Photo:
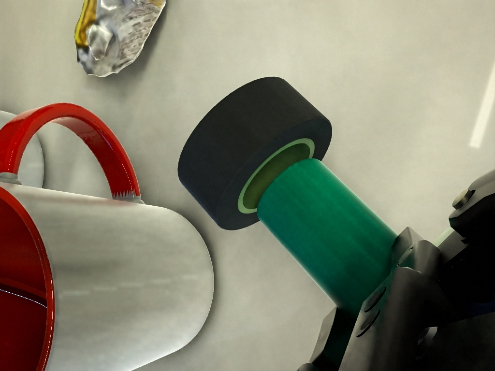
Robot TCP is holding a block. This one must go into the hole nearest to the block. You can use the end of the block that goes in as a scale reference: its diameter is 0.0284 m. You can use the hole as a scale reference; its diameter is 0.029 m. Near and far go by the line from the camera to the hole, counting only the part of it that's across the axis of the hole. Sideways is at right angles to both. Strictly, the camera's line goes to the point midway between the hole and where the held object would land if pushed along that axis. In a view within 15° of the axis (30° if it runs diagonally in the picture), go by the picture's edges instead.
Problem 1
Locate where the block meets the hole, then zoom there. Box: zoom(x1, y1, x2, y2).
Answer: zoom(170, 110, 400, 340)
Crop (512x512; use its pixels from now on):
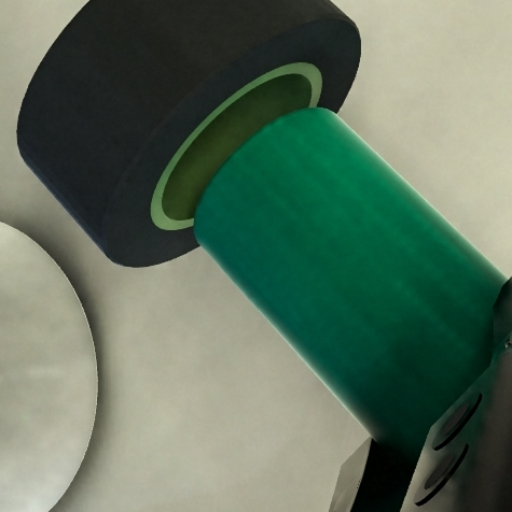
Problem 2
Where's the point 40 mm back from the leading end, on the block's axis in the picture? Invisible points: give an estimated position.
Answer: (450, 369)
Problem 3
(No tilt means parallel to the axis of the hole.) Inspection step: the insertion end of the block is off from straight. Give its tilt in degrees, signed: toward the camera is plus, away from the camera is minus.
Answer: -6.2°
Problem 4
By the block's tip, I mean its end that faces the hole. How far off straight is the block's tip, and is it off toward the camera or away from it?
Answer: 6.2°, away from the camera
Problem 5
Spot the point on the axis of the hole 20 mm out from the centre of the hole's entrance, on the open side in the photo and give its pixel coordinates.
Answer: (330, 243)
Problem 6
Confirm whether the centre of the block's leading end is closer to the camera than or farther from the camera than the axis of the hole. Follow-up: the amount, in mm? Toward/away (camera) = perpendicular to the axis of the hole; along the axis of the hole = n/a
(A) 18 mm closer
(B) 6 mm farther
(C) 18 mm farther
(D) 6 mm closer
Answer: B
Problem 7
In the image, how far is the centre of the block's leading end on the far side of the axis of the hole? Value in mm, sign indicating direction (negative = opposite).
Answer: 6
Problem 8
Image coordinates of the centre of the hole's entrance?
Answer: (238, 149)
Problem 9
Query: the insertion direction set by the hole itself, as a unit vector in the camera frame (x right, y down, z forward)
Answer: [-0.63, -0.67, 0.39]
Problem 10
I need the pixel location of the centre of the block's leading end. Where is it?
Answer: (265, 177)
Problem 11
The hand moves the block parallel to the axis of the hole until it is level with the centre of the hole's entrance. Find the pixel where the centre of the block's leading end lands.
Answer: (248, 159)
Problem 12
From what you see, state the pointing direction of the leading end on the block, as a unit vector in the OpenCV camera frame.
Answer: [-0.59, -0.65, 0.49]
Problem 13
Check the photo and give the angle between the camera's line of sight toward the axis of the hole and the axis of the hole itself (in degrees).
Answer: 68.5 degrees
